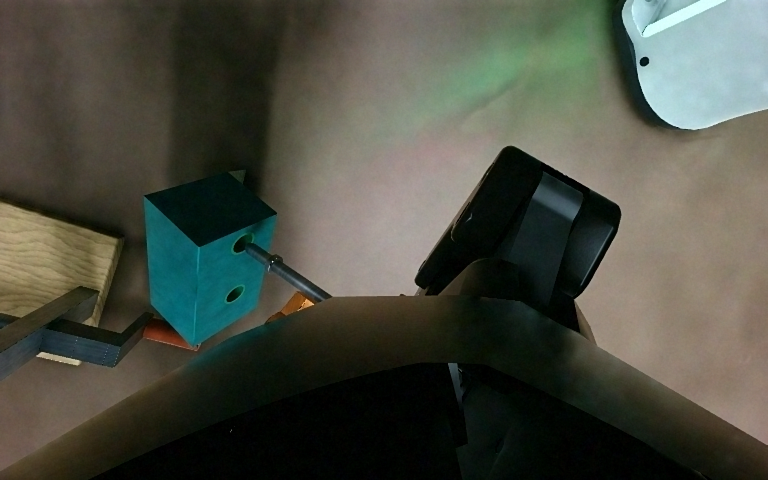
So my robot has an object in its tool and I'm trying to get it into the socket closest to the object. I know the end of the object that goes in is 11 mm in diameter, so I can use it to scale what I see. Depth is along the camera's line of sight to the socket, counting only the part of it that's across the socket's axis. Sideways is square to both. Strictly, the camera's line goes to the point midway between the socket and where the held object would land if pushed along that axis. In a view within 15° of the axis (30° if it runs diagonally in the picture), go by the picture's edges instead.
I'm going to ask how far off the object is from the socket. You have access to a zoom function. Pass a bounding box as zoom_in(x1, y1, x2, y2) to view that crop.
zoom_in(220, 200, 320, 300)
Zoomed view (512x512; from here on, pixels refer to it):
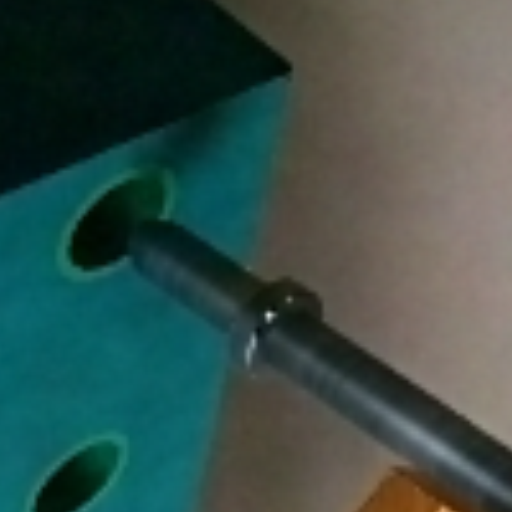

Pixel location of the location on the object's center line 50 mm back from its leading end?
(486,474)

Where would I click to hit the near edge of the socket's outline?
(94,202)

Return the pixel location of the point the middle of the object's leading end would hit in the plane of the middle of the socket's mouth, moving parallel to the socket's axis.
(109,208)

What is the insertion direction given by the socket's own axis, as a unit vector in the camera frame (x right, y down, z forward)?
[-0.76, -0.59, 0.26]

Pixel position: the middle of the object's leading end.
(143,238)

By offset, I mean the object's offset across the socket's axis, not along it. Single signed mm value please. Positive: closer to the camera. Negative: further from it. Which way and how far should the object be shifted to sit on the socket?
-3.6

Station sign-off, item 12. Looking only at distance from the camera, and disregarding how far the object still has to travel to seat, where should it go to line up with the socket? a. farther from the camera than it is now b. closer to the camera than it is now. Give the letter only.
a

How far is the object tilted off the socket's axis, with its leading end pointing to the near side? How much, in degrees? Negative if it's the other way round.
-6

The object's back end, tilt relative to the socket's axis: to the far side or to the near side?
Near side

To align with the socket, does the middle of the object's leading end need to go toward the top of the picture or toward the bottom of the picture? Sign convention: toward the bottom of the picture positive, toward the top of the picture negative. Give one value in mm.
+0.6

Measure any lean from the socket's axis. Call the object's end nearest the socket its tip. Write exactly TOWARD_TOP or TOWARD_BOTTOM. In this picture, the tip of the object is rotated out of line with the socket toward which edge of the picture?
TOWARD_BOTTOM

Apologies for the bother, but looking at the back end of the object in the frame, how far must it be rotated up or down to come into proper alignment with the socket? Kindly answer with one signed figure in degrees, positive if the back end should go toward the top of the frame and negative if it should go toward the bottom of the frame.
-6°

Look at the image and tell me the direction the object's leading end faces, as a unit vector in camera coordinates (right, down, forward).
[-0.82, -0.48, 0.33]
